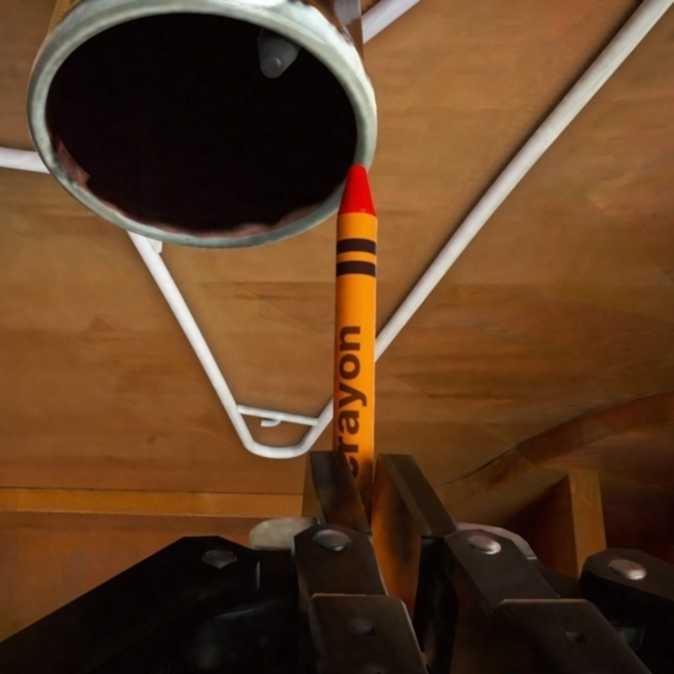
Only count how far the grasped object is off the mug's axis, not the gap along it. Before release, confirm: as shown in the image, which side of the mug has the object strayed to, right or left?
Right

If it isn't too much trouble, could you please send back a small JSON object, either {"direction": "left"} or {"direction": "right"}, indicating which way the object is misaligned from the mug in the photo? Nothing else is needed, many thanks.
{"direction": "right"}

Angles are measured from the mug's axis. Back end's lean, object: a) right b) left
a

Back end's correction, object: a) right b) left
b

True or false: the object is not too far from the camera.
True

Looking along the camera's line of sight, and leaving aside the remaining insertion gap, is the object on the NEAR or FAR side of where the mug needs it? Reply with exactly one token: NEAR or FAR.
NEAR

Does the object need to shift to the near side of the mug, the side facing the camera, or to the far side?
far

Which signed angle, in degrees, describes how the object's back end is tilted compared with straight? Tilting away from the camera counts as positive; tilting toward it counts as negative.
+19.3°
